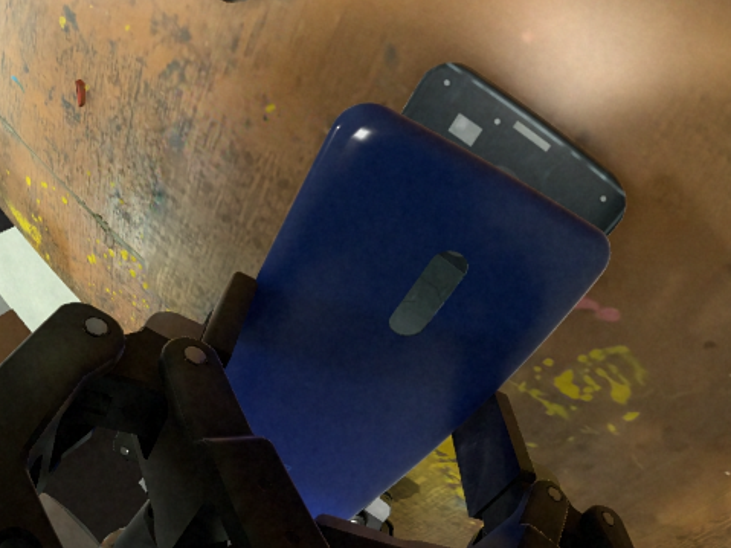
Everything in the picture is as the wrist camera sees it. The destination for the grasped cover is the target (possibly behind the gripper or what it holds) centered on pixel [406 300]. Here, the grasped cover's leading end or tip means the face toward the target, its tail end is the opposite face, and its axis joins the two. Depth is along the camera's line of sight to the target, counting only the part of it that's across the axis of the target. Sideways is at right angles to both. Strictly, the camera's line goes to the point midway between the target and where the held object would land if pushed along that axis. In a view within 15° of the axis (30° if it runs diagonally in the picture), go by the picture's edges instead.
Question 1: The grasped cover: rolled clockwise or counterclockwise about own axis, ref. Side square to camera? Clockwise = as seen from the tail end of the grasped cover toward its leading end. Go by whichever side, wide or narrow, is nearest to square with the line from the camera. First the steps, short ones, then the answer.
Across its leading end, its midline runs from (223, 344) to (447, 435)
Square to the camera, that would run from (218, 375) to (465, 408)
So it's rolled about 21° clockwise
Final answer: Clockwise

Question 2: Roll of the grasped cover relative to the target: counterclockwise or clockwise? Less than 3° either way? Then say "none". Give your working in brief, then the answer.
Across its leading end, its midline runs from (223, 344) to (447, 435)
Matched to the target, that would run from (225, 342) to (445, 436)
So it's rolled about 2° counterclockwise
Final answer: none

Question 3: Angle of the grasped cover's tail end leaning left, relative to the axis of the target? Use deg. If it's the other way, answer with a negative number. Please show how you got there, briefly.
Leading end at (341, 396)
10 mm back along its center line: (338, 420)
If it were straight, that would be at (326, 417)
The difference has a component of 11.2 px right
At about 3.36 px/mm, that's 11.2 / 3.36 = 3.3 mm
Its tail end leans asin(3.3 / 10) = 19° that way, so its leading end points left
Final answer: -19

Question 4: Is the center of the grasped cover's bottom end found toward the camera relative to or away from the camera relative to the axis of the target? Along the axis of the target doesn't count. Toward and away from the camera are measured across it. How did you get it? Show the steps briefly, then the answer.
Leading end at (341, 396), target at (406, 300)
Gap along the axis ≈ 53.8 mm
Pushed straight on, it lands at (401, 306)
Its miss has a component of 8.1 px away from the camera
Scale that way ≈ 2.01 px/mm
Offset = 8.1 / 2.01 = 4.0 mm
Final answer: Away

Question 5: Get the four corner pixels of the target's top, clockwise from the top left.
(436, 49), (641, 200), (381, 446), (257, 351)

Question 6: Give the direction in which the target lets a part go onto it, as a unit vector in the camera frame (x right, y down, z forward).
[0.46, -0.36, 0.81]

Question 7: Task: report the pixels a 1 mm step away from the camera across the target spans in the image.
2.0

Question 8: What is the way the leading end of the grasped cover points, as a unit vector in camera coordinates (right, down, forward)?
[0.12, -0.43, 0.89]

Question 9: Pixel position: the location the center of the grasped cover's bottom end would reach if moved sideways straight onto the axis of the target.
(346, 389)
